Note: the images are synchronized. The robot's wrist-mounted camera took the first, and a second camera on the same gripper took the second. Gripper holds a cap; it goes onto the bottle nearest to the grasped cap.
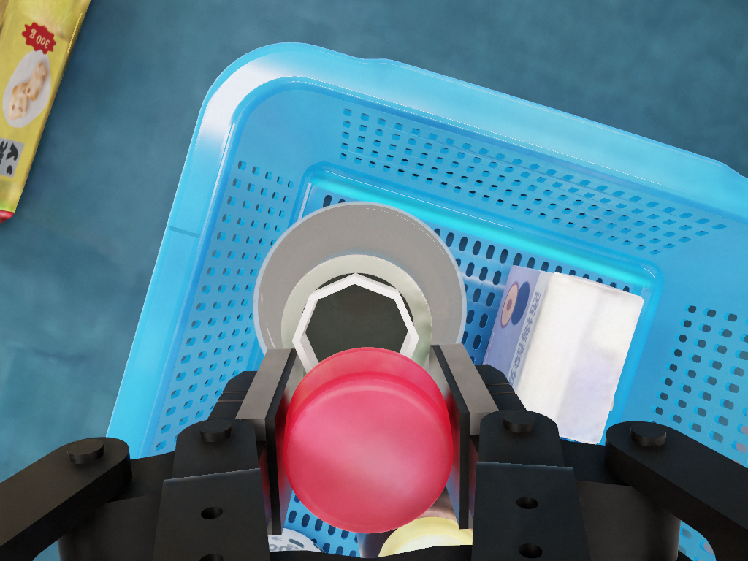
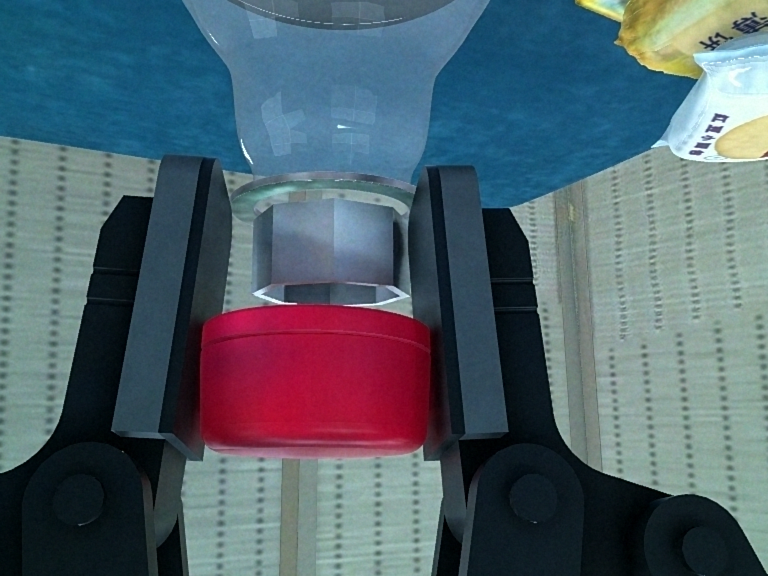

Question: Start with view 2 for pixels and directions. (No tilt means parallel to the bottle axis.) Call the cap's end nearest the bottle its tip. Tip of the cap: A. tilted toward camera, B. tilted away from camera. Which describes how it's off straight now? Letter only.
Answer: B

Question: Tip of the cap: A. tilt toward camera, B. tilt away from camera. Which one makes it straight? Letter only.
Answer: A

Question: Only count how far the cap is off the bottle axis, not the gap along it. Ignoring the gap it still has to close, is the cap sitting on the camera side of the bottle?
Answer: Yes

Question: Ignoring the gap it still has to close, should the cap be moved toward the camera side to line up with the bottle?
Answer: No

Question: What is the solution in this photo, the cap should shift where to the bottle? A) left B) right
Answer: B

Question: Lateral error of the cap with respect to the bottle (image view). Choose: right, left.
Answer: Left

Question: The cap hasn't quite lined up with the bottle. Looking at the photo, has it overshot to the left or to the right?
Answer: It has overshot to the left.
